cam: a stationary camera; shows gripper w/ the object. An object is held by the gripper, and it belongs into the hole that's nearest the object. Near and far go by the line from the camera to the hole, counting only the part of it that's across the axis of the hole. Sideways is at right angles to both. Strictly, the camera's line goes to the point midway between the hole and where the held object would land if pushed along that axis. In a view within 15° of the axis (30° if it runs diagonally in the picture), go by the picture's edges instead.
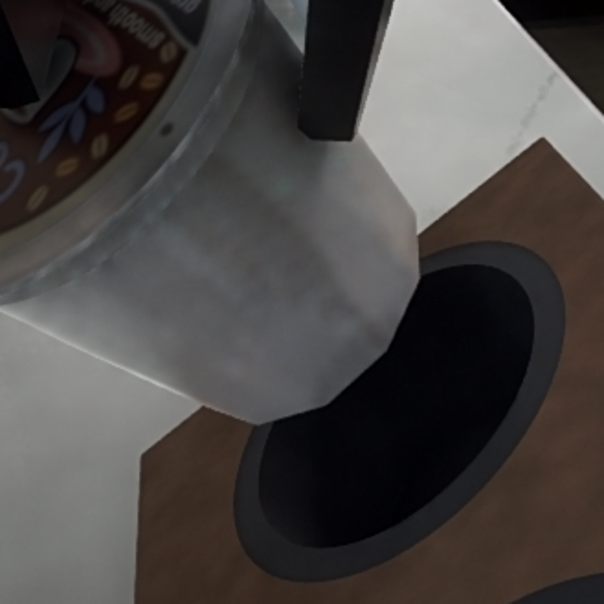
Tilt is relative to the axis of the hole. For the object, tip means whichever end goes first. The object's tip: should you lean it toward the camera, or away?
toward
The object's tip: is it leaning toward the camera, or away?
away
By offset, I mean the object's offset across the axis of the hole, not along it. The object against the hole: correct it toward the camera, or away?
toward the camera
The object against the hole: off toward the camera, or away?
away
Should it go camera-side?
Yes.
